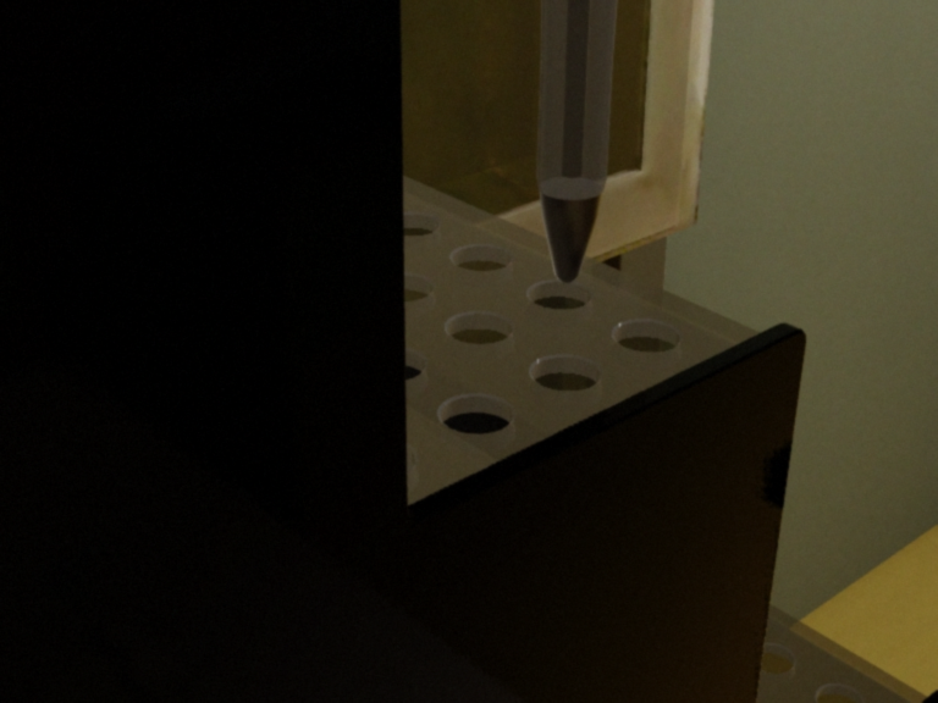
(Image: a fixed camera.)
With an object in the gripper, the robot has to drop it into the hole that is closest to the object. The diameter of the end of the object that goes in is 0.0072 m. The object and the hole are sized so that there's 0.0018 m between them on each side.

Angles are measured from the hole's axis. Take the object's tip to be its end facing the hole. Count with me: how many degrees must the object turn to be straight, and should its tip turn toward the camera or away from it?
2 degrees, away from the camera.
